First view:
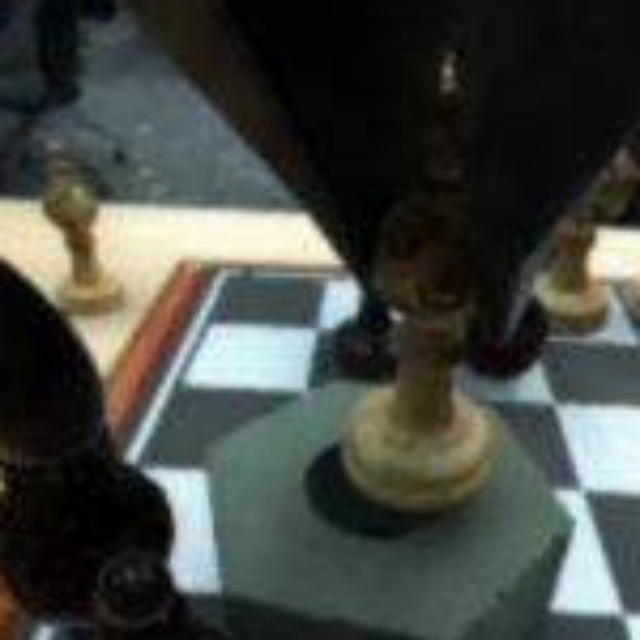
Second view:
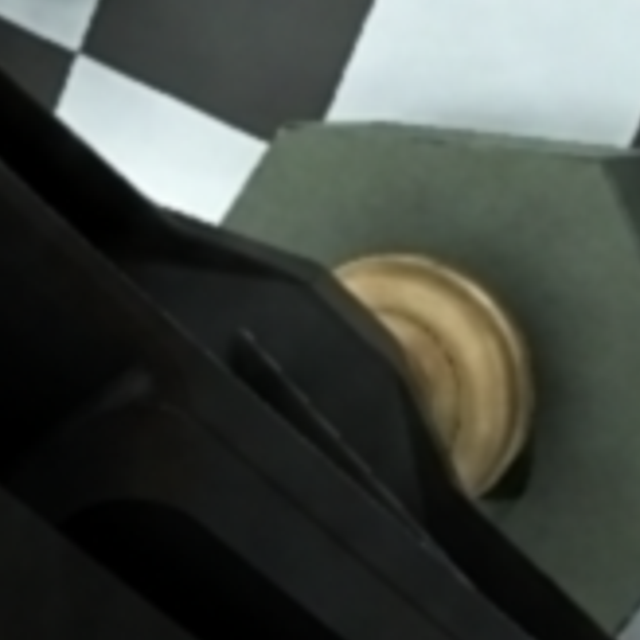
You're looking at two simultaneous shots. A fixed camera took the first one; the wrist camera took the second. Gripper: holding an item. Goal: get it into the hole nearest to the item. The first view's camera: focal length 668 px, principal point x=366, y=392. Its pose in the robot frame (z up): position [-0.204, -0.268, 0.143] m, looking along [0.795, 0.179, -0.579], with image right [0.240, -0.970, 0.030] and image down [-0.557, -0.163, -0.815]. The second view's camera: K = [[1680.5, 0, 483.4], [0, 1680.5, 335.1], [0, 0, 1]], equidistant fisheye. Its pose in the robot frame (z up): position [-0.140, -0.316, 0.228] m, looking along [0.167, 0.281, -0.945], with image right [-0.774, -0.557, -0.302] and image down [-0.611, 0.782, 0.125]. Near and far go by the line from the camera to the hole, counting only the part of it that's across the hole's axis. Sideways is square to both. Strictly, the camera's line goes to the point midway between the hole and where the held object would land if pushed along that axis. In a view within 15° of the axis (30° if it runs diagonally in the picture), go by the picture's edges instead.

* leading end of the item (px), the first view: x=415, y=463
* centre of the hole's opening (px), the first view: x=379, y=482
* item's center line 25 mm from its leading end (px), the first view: x=428, y=354
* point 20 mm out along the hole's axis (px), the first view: x=384, y=400
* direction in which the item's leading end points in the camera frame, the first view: [-0.04, 0.81, 0.58]
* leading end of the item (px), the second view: x=414, y=380
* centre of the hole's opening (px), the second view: x=410, y=429
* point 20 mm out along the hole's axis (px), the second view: x=343, y=463
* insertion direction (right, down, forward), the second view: [0.30, -0.12, 0.95]
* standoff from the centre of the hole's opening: 0.5 cm
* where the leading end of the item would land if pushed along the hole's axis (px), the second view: x=429, y=374
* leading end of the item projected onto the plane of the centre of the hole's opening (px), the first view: x=414, y=481

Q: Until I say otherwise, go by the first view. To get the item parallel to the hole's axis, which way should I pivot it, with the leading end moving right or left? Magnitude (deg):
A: right, 1°

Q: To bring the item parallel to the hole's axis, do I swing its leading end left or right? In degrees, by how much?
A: right, 1°

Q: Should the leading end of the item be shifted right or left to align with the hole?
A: left

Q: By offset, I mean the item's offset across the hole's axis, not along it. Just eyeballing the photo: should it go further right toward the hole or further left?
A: It should go further left.

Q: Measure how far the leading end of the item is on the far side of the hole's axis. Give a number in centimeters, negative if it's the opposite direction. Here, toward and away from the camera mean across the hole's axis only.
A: 0.1

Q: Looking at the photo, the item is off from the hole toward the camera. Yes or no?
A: No

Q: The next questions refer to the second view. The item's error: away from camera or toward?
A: Toward the camera.

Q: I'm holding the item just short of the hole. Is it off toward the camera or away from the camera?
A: It's off toward the camera.

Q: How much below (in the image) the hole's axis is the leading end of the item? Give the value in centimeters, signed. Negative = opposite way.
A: -0.5
